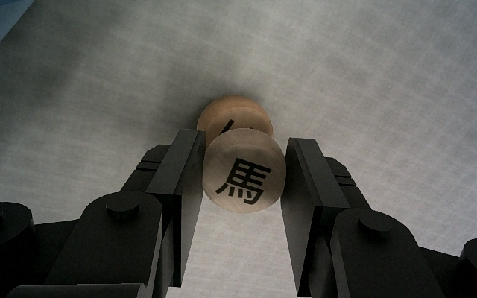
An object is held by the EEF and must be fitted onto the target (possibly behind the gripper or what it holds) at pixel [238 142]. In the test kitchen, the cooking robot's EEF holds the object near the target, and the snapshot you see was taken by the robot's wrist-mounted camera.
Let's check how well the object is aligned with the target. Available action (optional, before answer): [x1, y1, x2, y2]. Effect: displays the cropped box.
[160, 60, 310, 210]
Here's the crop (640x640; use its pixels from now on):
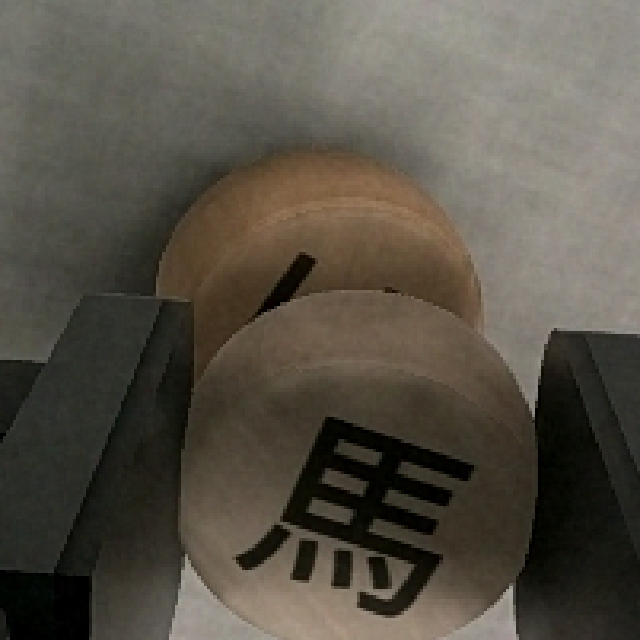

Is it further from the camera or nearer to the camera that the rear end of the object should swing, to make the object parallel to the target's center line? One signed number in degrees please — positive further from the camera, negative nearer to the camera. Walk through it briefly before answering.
Leading end at (358, 434)
10 mm back along its center line: (355, 516)
If it were straight, that would be at (394, 518)
The difference has a component of 13.9 px nearer to the camera
At about 11.44 px/mm, that's 13.9 / 11.44 = 1.2 mm
Its rear end leans asin(1.2 / 10) = 7° that way, so its leading end points further from the camera
=> 7

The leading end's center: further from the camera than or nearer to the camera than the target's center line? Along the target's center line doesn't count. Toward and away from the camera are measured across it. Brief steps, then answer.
Leading end at (358, 434), target at (333, 349)
Gap along the axis ≈ 7.4 mm
Pushed straight on, it lands at (335, 379)
Its miss has a component of 28.3 px further from the camera
Scale that way ≈ 10.84 px/mm
Offset = 28.3 / 10.84 = 2.6 mm
=> Further

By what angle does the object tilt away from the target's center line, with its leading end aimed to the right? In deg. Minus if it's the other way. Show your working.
Leading end at (358, 434)
10 mm back along its center line: (355, 516)
If it were straight, that would be at (394, 518)
The difference has a component of 34.6 px to the left
At about 15.05 px/mm, that's 34.6 / 15.05 = 2.3 mm
Its rear end leans asin(2.3 / 10) = 13° that way, so its leading end points to the right
=> 13
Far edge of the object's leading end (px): (409, 562)
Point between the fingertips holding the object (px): (360, 493)
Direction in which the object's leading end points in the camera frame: [0.03, -0.51, 0.86]
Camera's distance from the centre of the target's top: 11.0 cm
